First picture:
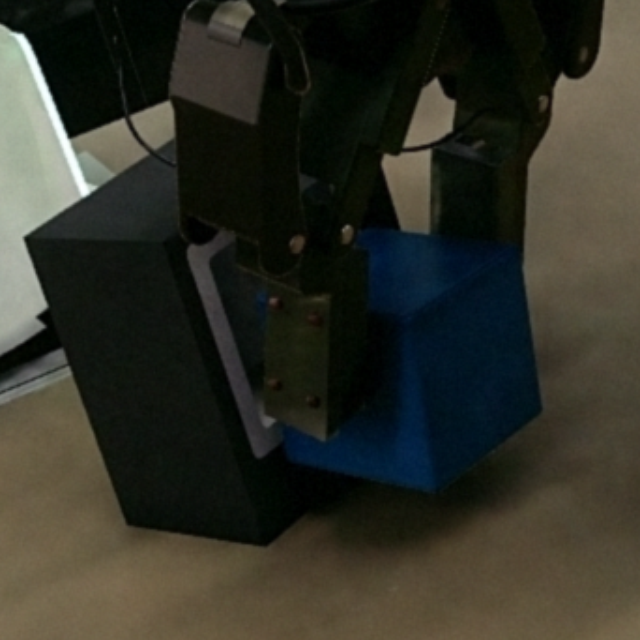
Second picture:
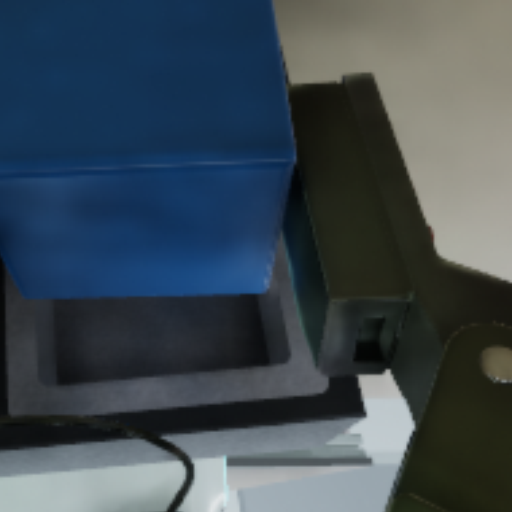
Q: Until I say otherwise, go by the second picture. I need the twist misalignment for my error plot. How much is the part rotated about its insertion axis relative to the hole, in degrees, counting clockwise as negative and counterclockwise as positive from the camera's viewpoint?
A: -5°

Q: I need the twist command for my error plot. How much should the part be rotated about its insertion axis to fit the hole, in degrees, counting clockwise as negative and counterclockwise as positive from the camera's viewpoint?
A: 5°

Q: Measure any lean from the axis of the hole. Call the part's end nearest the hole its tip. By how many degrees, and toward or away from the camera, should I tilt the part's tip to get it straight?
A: 5 degrees, away from the camera.

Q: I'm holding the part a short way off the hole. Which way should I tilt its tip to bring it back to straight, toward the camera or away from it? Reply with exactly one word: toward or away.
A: away

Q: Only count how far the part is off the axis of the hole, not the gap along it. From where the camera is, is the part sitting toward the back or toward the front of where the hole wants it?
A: back

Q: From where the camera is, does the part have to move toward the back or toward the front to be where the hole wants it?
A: front

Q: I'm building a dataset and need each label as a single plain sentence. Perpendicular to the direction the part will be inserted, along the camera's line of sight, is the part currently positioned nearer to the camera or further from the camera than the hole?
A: It is positioned further from the camera.

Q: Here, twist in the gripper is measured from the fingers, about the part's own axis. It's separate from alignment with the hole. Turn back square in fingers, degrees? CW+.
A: -2°
